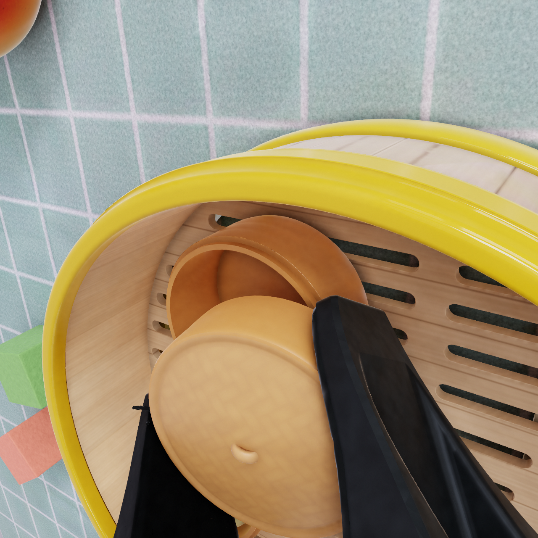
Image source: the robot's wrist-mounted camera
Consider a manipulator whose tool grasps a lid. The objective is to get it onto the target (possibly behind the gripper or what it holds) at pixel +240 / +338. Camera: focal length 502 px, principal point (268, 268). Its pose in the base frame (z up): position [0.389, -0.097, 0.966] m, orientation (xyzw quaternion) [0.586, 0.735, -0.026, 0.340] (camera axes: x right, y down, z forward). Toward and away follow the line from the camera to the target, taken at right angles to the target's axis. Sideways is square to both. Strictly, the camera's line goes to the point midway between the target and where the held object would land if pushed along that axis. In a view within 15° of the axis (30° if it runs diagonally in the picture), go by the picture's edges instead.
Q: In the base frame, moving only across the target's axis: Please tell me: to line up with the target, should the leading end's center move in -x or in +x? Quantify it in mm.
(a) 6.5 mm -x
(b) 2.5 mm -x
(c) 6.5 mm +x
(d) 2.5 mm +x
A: a

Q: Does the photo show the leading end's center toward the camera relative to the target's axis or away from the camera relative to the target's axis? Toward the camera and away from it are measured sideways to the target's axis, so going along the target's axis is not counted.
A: Toward

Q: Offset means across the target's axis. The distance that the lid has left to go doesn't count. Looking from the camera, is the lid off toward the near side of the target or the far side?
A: Near side

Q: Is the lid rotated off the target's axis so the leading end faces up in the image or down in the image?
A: Up

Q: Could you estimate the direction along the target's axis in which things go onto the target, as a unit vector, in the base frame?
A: [0.00, 0.00, -1.00]

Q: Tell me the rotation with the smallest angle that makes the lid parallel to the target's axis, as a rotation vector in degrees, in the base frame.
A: [7, 0, 0]

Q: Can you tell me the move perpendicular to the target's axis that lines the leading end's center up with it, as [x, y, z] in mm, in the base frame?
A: [-6.5, -19.3, 0.0]

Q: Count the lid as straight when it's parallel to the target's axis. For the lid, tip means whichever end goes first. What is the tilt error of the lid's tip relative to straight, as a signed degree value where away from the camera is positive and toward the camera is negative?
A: +4°

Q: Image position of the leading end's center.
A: (281, 397)

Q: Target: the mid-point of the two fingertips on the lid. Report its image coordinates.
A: (249, 358)

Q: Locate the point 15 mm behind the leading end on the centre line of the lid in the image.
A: (256, 434)

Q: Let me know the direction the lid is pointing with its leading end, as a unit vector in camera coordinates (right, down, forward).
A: [0.42, -0.39, 0.82]

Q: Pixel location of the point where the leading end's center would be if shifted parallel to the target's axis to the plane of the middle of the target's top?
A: (295, 382)

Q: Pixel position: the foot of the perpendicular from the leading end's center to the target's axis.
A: (224, 351)
